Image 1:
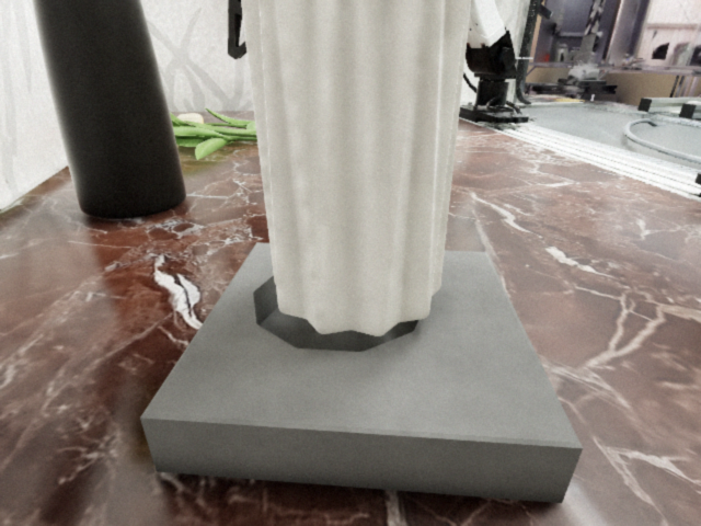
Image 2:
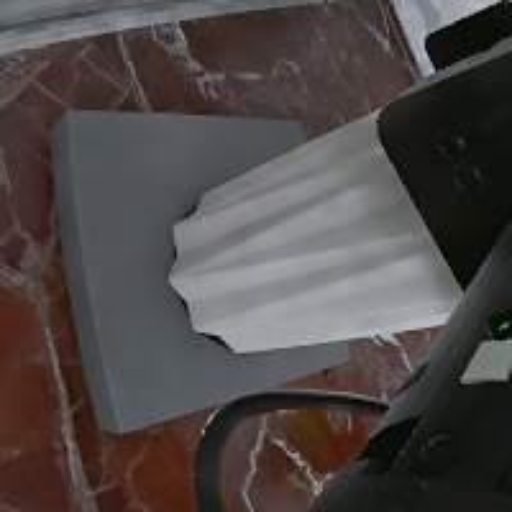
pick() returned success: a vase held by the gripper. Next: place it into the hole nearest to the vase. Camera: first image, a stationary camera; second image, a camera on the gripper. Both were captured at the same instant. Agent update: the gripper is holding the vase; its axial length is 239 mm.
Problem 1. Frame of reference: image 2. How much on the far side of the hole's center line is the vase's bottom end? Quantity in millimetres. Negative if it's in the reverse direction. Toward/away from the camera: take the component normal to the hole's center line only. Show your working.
Image 2: leading end at (237, 270), hole at (245, 269)
Image 1: leading end at (356, 289), hole at (339, 296)
Let g be the gap along the axis, d the offset away from image 2's camera, and s the offset downward in image 2
s ≈ -0.6 mm
In image 2 it looks -4.4 mm out along the axis: 0.58 g + 0.81 d = -4.4
In image 1 it looks 3.5 mm out along the axis: 0.85 g + 0.53 s = 3.5
Solving: g = 4.5 mm, d = -8.6 mm
=> -8.6
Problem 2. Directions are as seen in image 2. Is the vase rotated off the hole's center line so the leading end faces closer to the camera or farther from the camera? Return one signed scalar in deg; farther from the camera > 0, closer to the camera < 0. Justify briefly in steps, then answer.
If it were straight, the vase would be seen about 35° from end-on
It's seen about 36° from end-on
Its back end leans 36 - 35 = 1° farther from the camera, so its leading end points closer to the camera
=> -1
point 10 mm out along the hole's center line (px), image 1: (339, 279)
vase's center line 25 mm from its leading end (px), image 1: (356, 244)
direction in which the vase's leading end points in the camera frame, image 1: [0.01, 0.88, 0.47]
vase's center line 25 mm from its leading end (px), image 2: (266, 261)
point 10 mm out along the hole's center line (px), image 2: (256, 266)
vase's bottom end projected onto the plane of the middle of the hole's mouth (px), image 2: (232, 272)
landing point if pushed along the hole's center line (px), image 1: (356, 297)
